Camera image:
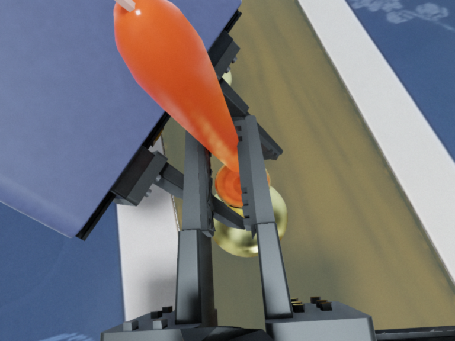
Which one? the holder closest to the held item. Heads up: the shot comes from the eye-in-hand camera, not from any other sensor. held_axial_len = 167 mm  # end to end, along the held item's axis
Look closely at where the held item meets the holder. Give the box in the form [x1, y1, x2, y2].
[160, 90, 300, 230]
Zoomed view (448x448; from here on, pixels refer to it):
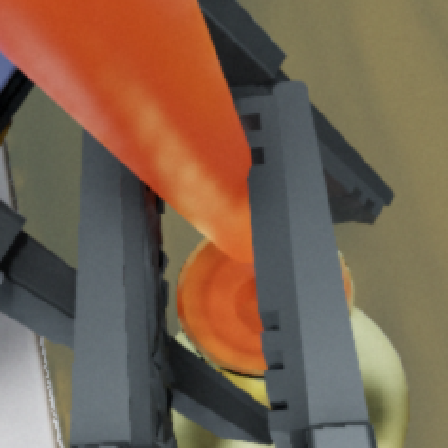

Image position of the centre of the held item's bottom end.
(247, 233)

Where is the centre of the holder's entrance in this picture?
(263, 292)

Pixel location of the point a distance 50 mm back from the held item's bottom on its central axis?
(226, 203)

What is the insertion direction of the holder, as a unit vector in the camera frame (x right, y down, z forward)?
[0.10, 0.45, 0.89]

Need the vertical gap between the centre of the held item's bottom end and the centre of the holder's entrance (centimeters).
0.5 cm

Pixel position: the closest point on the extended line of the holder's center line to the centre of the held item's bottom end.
(262, 282)

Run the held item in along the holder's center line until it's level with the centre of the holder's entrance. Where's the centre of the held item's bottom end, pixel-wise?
(248, 244)

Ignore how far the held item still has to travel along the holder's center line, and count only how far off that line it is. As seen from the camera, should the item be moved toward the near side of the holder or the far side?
near

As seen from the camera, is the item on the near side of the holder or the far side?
far

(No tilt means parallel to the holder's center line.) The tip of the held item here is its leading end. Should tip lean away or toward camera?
toward

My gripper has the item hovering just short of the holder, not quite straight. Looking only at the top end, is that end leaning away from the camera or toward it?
Toward the camera.
